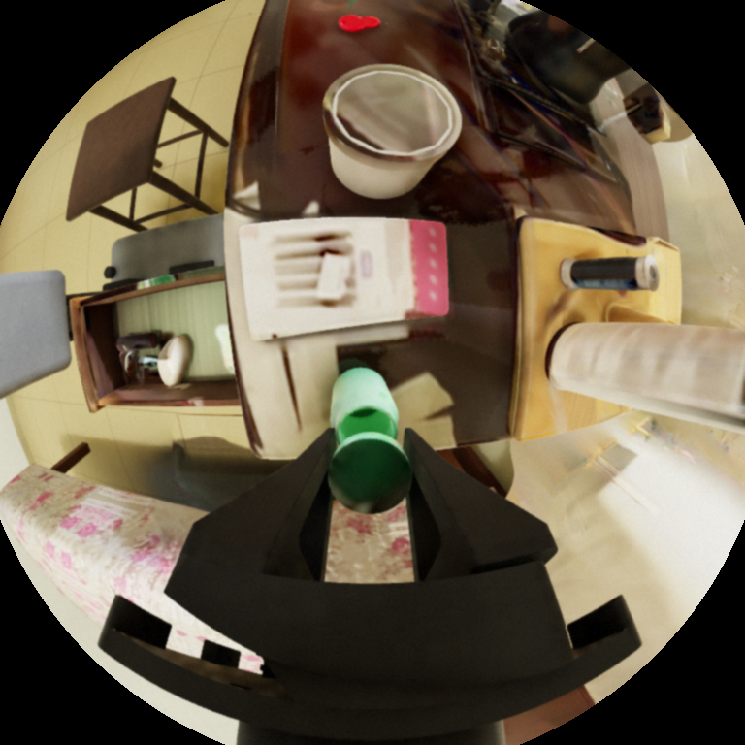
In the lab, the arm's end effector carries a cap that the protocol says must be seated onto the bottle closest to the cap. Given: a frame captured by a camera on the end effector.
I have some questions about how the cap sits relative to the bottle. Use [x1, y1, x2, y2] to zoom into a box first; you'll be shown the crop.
[300, 360, 480, 540]
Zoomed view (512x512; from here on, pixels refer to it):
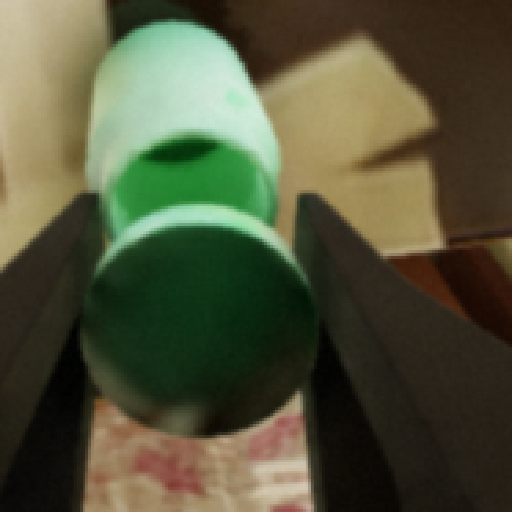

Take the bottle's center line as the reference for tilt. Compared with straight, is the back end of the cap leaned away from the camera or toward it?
Toward the camera

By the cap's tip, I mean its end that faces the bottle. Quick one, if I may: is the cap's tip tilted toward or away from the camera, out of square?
Away

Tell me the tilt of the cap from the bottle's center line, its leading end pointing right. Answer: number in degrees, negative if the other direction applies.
3

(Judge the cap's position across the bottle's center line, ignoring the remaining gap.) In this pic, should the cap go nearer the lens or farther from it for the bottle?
Nearer
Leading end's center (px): [198, 307]
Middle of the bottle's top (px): [190, 211]
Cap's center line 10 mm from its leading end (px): [199, 335]
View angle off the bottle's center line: 30 degrees
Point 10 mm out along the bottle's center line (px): [197, 250]
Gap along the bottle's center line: 8.3 mm
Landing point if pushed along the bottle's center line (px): [193, 273]
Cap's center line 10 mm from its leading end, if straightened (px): [206, 353]
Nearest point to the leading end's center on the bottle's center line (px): [196, 242]
